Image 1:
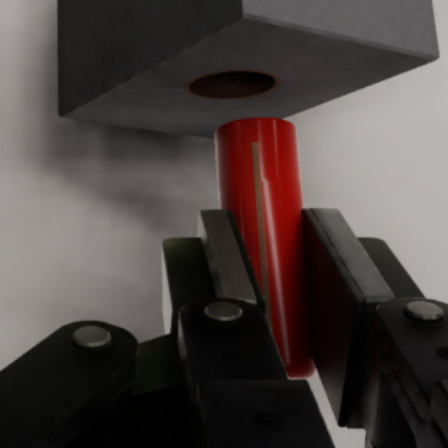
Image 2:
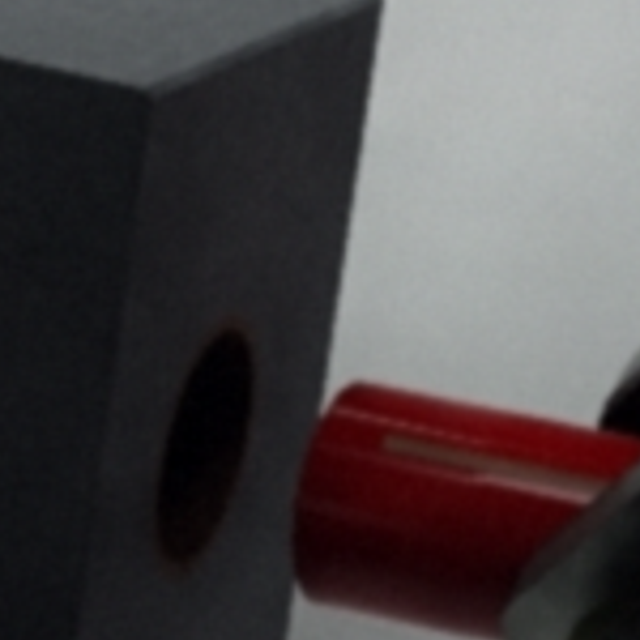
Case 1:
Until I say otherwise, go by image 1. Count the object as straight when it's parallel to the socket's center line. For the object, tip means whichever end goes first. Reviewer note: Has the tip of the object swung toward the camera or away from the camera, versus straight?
The tip has swung 4° away from the camera.
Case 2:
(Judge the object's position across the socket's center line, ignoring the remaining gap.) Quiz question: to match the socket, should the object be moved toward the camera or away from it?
Toward it
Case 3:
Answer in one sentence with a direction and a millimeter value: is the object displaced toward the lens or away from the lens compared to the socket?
It is displaced 7 mm away from the lens.
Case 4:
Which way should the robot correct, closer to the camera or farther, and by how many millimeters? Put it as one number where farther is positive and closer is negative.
-7 mm
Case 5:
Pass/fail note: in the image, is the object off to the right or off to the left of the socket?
Off to the right
